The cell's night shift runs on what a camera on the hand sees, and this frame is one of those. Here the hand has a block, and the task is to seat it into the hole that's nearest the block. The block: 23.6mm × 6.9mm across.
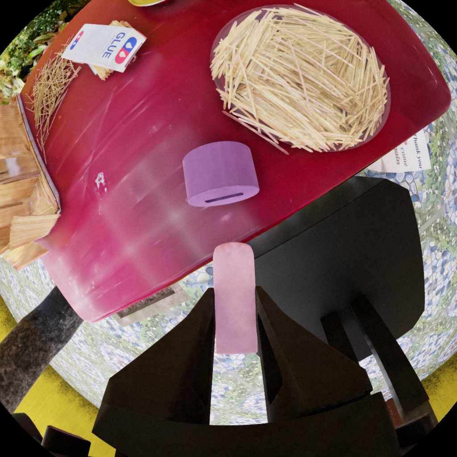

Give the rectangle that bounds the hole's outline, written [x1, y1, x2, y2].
[203, 192, 244, 203]

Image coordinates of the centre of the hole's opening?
[224, 197]

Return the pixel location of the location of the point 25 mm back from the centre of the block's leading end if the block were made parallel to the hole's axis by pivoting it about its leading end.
[240, 283]

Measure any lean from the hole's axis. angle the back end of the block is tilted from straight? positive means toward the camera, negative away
+12°

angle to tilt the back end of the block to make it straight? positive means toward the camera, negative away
-12°

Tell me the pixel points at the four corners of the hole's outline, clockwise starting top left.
[203, 201], [242, 192], [244, 194], [207, 203]

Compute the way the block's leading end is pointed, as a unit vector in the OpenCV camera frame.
[-0.04, -0.96, 0.27]

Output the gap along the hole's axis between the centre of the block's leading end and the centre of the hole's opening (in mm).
28.3

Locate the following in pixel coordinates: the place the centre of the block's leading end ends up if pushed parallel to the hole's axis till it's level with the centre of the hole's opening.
[224, 196]

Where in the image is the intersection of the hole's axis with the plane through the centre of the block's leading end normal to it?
[232, 242]

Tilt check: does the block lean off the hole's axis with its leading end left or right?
Right

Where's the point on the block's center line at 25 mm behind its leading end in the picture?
[234, 285]

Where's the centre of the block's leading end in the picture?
[232, 242]

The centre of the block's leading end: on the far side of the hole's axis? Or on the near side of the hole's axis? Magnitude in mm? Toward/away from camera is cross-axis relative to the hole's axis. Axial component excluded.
Unclear from this view: somewhere between 13.0 mm to the near side and 1.0 mm to the near side. A closer look or another angle would help.

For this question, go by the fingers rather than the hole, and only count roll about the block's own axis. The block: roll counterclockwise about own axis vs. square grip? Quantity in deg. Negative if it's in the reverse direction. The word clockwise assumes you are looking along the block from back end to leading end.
1

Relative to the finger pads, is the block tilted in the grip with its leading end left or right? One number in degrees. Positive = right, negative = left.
0
